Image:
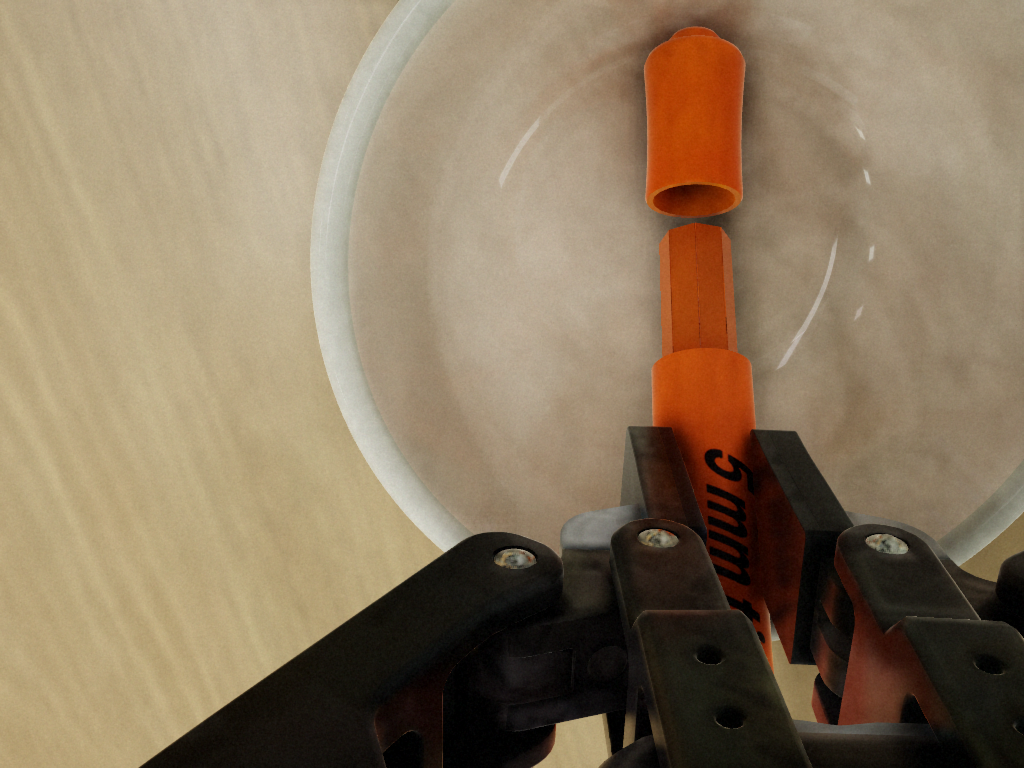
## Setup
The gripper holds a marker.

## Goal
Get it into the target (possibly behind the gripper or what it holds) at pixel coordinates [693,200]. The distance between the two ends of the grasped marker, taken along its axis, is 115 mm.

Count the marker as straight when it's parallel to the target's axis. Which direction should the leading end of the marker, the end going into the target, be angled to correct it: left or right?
right

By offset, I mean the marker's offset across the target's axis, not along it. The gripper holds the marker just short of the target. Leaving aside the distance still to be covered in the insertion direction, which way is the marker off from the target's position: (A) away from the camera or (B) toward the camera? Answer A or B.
A

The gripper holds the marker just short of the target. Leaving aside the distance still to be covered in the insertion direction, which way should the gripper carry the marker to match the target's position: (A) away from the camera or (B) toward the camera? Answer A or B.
B

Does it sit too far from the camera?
Yes.

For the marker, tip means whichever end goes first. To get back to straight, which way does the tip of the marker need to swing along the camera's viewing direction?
Toward the camera

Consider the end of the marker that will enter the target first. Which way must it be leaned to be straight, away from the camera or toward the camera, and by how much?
Toward the camera, 12.1°
